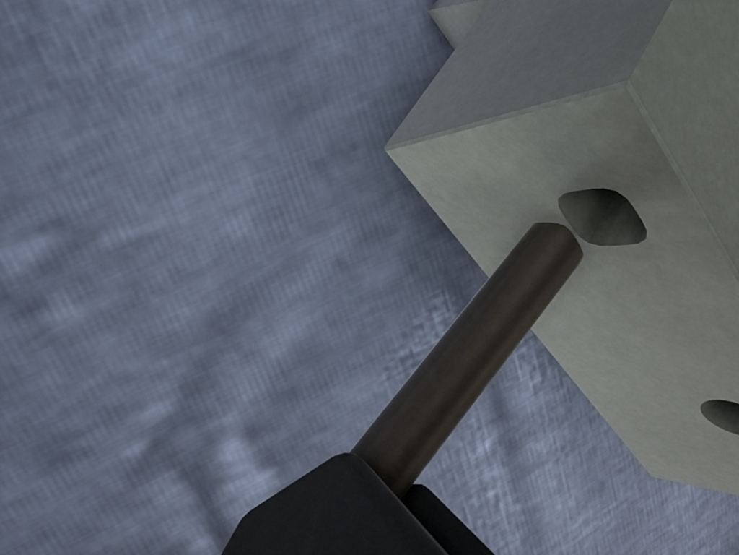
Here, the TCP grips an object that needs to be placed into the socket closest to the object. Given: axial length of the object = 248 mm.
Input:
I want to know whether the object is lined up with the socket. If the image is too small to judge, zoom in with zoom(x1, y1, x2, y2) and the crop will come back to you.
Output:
zoom(370, 80, 710, 420)
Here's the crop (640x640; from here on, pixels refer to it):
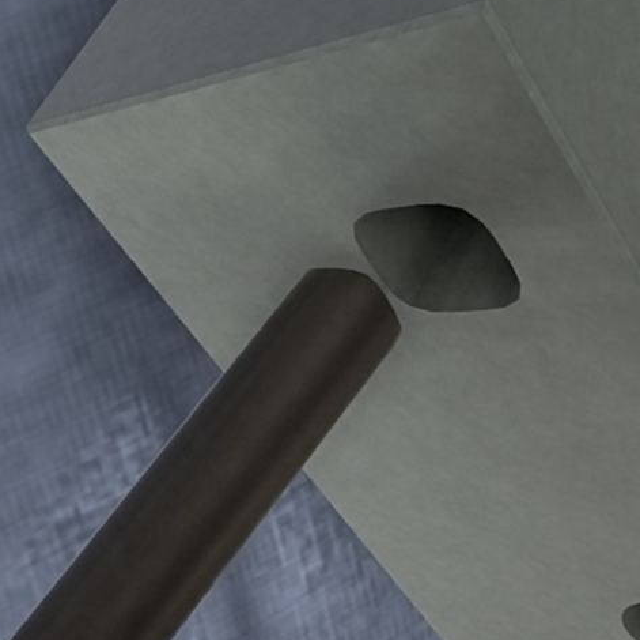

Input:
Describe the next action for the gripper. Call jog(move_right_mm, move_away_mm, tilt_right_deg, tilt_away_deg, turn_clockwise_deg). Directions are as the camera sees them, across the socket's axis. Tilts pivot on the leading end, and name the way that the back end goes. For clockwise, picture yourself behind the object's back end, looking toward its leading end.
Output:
jog(3.3, 0.4, 9, -3, 0)

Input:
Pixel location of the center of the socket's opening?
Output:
[435, 260]

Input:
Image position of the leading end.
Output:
[357, 296]

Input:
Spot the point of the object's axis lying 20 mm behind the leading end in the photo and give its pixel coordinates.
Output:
[175, 530]

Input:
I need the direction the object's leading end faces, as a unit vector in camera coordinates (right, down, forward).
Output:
[0.63, -0.71, 0.32]

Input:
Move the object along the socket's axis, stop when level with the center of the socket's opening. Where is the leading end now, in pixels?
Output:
[390, 235]

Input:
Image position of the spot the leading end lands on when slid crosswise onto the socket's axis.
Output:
[403, 322]
